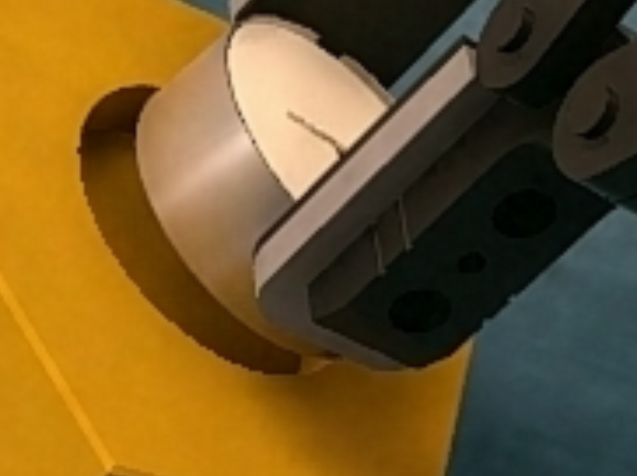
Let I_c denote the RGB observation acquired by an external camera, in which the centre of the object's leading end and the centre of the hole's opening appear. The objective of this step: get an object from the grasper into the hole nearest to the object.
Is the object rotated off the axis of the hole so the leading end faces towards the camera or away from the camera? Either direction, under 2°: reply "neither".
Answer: Towards
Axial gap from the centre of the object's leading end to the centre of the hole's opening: 3 mm
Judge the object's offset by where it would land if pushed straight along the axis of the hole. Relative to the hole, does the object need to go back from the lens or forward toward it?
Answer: Forward toward the lens, 2 mm.
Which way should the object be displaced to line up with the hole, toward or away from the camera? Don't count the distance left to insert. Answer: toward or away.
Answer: toward
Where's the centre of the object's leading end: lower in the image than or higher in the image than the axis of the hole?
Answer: Lower
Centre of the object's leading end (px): (257, 221)
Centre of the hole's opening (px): (220, 225)
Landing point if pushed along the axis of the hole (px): (240, 236)
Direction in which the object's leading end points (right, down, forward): [-0.73, 0.60, 0.33]
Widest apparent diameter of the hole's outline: 349 px
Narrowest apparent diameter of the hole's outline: 191 px
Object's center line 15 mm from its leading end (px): (348, 147)
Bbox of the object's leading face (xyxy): [133, 90, 372, 361]
